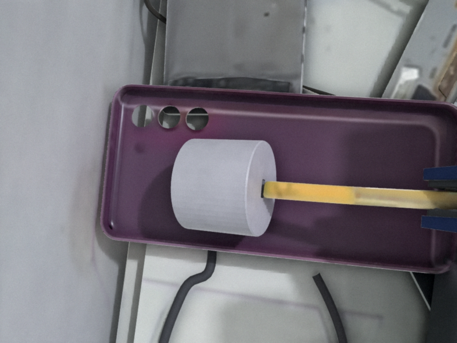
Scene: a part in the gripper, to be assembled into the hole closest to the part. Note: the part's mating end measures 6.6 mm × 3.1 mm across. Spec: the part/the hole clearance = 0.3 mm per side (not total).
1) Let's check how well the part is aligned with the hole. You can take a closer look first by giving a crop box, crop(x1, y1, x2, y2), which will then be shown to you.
crop(230, 110, 340, 220)
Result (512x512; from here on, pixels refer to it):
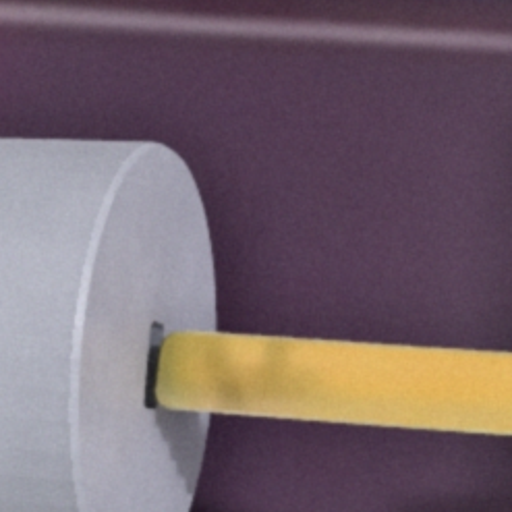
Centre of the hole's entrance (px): (153, 365)
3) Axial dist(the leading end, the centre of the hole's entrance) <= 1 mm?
Yes
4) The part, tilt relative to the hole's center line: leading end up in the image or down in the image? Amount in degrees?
0 degrees
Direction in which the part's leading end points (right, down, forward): [-0.87, -0.04, 0.48]
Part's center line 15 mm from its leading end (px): (330, 380)
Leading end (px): (160, 369)
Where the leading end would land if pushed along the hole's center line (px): (155, 369)
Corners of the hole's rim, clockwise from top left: (151, 319), (164, 324), (156, 410), (143, 407)
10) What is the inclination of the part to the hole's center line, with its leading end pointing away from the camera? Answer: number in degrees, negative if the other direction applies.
7
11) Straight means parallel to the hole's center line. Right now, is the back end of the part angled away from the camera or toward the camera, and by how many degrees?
Toward the camera, 7 degrees
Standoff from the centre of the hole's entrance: 0.4 mm
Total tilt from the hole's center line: 7 degrees
